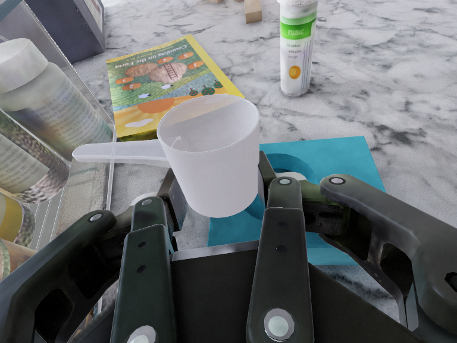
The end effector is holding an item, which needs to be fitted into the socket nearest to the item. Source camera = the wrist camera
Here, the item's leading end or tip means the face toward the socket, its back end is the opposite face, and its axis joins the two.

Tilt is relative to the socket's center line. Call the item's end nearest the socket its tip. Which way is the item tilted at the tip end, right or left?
Left
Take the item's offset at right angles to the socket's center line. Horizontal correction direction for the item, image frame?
right
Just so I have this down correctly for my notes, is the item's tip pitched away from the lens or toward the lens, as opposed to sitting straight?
Toward
